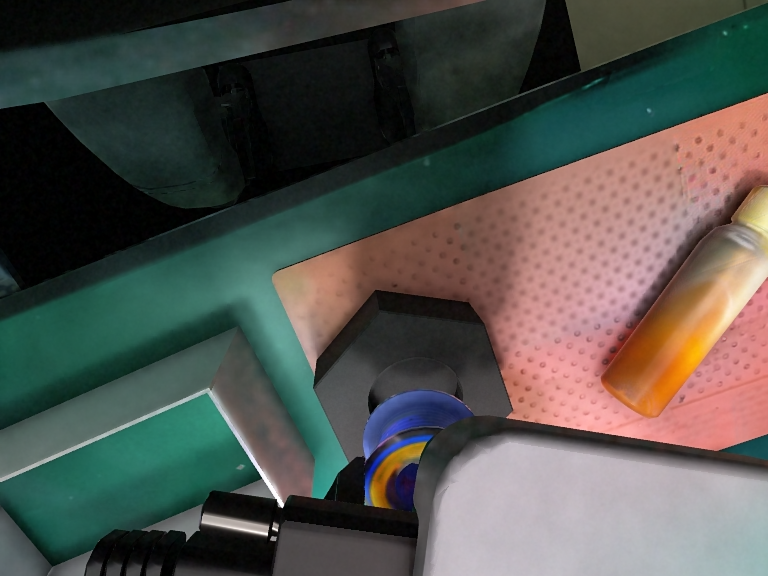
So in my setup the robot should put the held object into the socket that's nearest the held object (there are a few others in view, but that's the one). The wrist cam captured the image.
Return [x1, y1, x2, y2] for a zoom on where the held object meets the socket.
[240, 210, 550, 520]
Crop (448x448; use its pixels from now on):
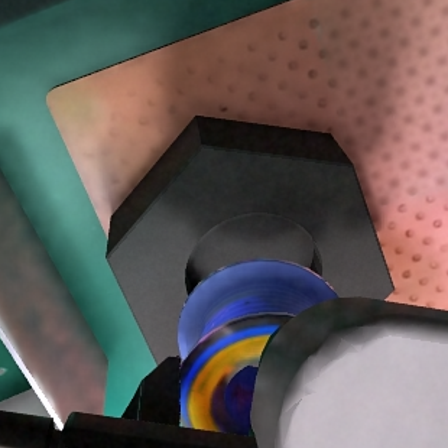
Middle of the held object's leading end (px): (262, 332)
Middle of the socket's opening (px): (254, 275)
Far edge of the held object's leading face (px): (280, 403)
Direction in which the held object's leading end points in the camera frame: [0.04, -0.29, 0.96]
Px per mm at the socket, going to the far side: 2.8
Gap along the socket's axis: 43.8 mm
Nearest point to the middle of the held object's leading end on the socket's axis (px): (277, 361)
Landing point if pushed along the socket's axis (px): (241, 250)
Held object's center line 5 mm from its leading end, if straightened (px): (265, 344)
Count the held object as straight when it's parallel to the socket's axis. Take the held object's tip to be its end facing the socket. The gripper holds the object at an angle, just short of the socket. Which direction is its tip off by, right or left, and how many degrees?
Right, 7 degrees
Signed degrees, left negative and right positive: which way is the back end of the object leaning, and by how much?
-7°
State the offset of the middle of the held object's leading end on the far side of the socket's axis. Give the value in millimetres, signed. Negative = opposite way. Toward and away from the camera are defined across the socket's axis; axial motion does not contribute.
-9.5
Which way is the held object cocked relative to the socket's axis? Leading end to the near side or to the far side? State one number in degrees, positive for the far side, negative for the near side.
2
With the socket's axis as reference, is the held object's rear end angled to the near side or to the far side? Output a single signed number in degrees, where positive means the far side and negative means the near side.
-2
